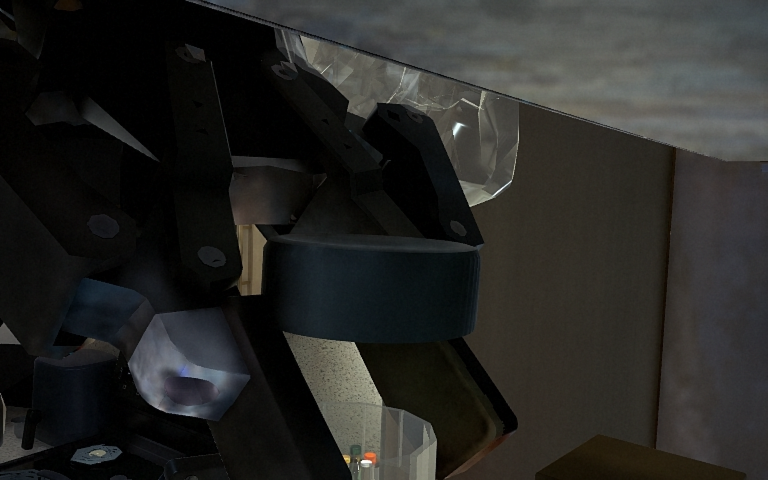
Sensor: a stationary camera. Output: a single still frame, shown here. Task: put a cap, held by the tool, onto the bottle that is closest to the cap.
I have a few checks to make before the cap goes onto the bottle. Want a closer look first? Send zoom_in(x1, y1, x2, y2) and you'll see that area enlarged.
zoom_in(160, 130, 510, 480)
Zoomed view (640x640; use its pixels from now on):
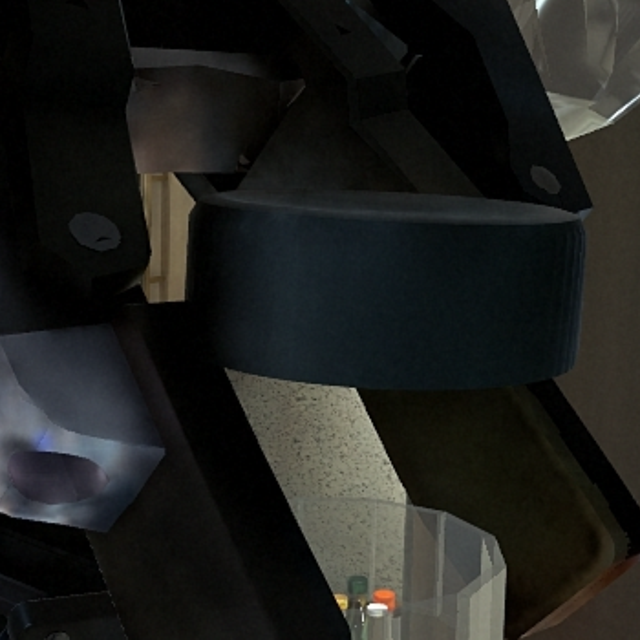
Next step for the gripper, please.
Shift the cap 3.7 mm left. Then push it straight on.
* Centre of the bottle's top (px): (337, 547)
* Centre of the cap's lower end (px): (380, 348)
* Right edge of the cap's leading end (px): (575, 357)
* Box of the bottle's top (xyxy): [172, 496, 503, 614]
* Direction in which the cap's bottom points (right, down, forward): [-0.05, 1.00, 0.07]
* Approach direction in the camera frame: [-0.04, 1.00, 0.08]
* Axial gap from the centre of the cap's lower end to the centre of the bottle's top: 21.4 mm
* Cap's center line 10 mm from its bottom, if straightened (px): (384, 253)
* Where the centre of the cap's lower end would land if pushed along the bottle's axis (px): (372, 547)
